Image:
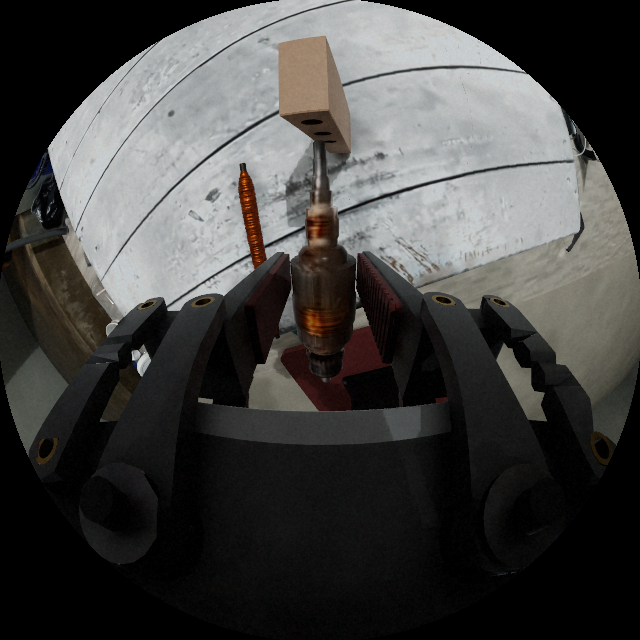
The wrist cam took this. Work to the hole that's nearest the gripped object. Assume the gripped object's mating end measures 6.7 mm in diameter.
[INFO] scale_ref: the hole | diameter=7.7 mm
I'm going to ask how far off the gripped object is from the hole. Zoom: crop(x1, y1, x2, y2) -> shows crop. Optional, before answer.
crop(270, 110, 370, 210)
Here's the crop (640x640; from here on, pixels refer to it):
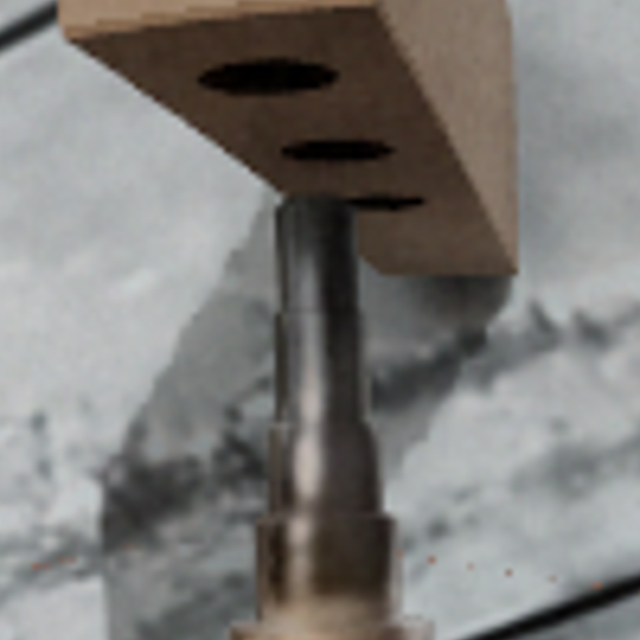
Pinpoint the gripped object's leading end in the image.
[315, 200]
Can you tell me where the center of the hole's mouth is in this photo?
[337, 151]
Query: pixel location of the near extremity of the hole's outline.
[337, 139]
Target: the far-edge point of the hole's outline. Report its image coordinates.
[337, 162]
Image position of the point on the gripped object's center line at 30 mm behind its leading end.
[328, 589]
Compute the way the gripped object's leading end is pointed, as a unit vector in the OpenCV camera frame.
[-0.03, -0.83, -0.56]
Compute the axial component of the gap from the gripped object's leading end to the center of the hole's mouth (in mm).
3 mm
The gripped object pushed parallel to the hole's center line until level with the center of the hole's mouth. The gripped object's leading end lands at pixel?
[313, 164]
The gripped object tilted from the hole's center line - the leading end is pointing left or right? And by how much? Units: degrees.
0 degrees
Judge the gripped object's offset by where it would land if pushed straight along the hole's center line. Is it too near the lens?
No
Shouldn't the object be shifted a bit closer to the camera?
Yes
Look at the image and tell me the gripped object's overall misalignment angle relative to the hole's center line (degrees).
1 degree
